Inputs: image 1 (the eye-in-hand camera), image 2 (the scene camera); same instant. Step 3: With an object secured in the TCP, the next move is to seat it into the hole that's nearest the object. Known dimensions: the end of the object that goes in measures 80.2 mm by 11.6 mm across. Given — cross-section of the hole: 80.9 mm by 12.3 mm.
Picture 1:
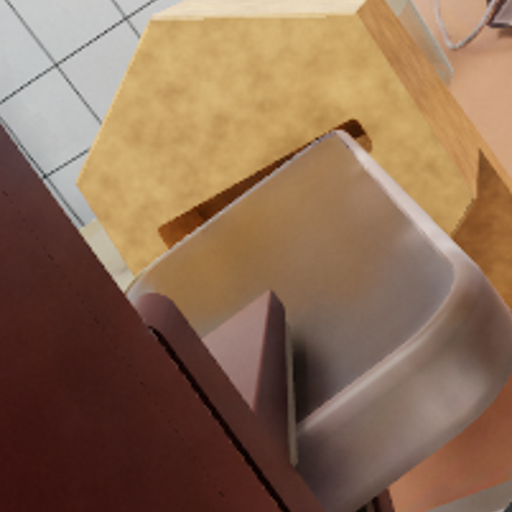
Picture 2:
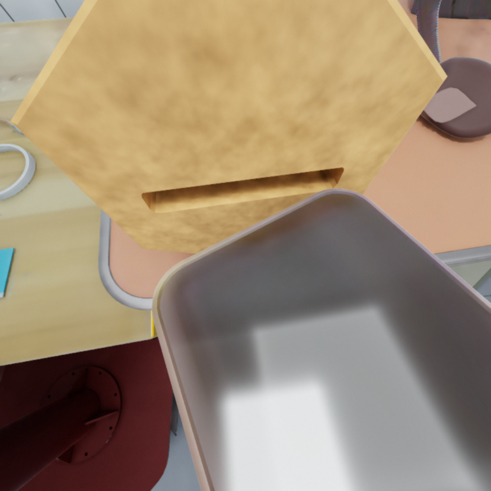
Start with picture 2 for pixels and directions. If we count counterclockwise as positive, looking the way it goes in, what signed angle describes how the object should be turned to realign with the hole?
-4°
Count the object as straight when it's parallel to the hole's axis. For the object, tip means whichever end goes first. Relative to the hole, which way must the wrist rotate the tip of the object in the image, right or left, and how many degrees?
Right, 19 degrees
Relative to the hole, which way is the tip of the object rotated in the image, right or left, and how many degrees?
Left, 19 degrees
